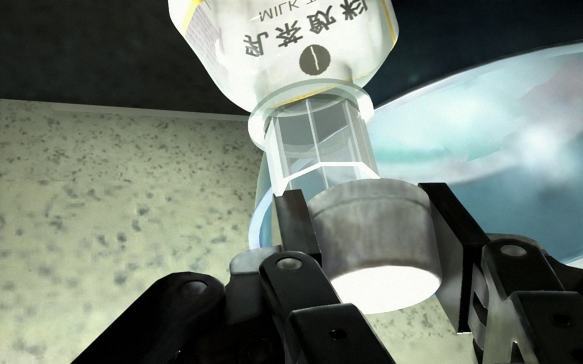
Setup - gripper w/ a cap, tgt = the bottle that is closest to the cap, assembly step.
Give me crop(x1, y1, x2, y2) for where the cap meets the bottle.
crop(263, 44, 583, 364)
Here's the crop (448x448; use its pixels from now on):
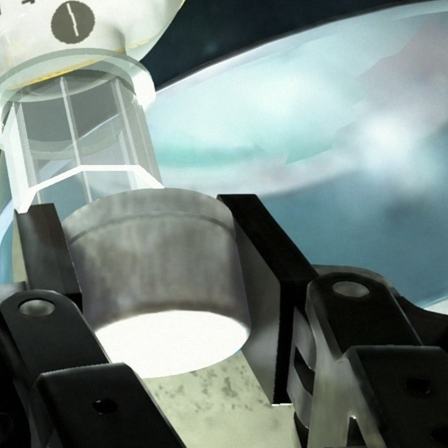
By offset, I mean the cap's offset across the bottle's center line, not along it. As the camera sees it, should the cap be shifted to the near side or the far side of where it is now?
the near side
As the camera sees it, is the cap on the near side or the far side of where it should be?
the far side
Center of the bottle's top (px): x=89, y=204
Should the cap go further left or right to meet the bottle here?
left
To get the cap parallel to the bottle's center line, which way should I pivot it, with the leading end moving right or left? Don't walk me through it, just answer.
Left
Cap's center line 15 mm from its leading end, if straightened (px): x=161, y=308
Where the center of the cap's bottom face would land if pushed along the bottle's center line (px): x=135, y=203
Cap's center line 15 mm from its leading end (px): x=154, y=309
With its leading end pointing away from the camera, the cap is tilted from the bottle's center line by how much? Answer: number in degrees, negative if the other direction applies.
0
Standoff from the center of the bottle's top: 5.6 mm
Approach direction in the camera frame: [-0.16, -0.85, 0.50]
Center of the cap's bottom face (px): x=142, y=230
